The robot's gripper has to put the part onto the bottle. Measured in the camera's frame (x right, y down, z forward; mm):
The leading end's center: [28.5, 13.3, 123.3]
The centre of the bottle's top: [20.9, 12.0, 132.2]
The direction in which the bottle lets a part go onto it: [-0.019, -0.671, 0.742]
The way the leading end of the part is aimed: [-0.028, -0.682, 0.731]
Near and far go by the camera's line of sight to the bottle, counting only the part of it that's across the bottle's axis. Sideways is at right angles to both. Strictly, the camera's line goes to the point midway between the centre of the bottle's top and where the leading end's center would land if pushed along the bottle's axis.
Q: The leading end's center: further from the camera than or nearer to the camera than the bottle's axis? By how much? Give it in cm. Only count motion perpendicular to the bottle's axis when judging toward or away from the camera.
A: nearer, 0.28 cm
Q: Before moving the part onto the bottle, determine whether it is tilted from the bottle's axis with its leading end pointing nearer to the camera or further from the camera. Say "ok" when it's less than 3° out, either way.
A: ok
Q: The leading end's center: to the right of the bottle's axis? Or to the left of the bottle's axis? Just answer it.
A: right
